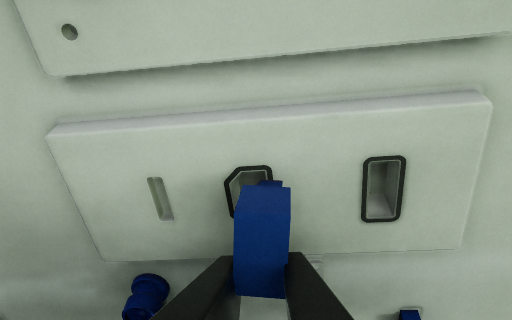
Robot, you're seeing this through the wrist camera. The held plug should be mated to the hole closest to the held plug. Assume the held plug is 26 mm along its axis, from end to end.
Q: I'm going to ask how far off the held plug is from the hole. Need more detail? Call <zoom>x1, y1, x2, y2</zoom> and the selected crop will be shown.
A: <zoom>150, 140, 330, 320</zoom>
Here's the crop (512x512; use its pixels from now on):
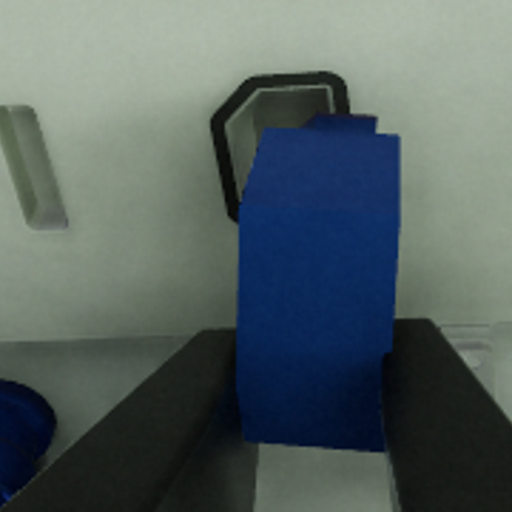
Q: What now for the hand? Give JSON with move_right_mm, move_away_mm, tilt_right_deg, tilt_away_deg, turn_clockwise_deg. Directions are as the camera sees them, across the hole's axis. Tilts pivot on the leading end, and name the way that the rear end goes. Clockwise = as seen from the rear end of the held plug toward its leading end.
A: {"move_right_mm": -4.6, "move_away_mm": -0.3, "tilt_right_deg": 2, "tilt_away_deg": 15, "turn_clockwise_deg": 0}
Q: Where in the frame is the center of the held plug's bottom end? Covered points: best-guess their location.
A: (333, 190)
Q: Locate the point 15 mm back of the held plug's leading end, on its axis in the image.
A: (323, 262)
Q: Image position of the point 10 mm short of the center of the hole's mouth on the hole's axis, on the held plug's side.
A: (282, 234)
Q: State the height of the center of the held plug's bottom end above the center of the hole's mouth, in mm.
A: 3
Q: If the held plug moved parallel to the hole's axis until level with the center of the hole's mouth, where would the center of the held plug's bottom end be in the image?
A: (334, 174)
